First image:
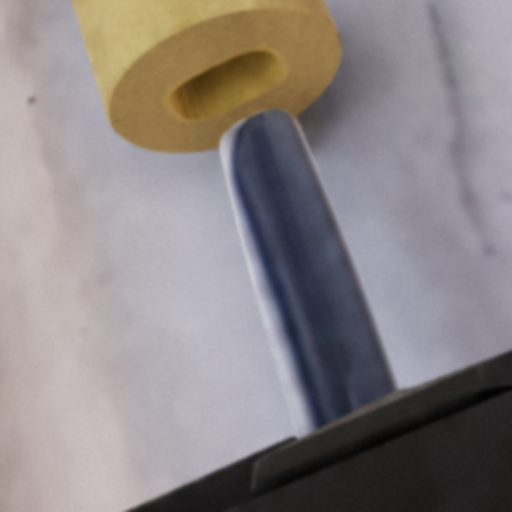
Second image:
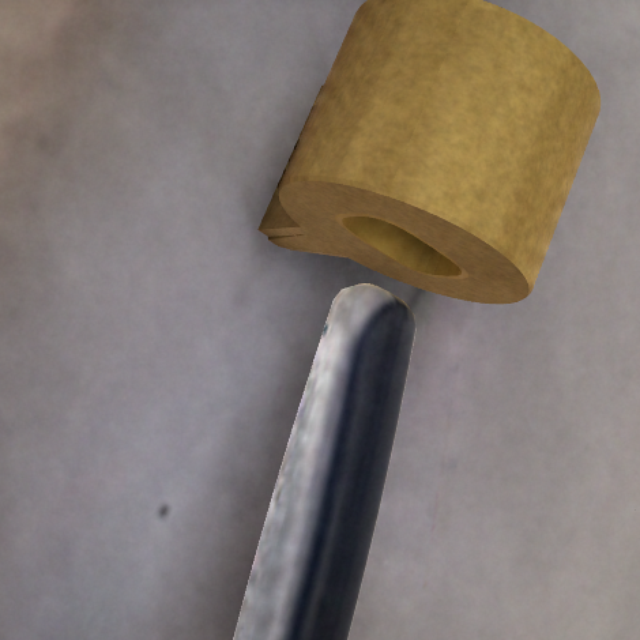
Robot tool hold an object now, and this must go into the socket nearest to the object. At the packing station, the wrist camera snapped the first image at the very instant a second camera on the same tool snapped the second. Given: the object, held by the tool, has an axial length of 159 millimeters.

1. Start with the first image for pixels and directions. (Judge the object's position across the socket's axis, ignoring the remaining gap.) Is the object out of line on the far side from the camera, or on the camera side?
On the far side from the camera, 2.3 mm.
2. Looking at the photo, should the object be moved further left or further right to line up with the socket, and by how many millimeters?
Further left, 2.0 mm
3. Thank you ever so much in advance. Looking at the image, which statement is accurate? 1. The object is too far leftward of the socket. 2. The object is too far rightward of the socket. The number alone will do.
2
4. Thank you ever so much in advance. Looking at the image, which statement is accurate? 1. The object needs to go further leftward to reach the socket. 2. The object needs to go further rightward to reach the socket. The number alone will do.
1
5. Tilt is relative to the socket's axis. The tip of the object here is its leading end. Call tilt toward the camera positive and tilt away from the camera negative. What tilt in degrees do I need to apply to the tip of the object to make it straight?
+11°
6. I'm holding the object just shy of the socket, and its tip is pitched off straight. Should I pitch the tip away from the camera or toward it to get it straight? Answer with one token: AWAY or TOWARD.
TOWARD
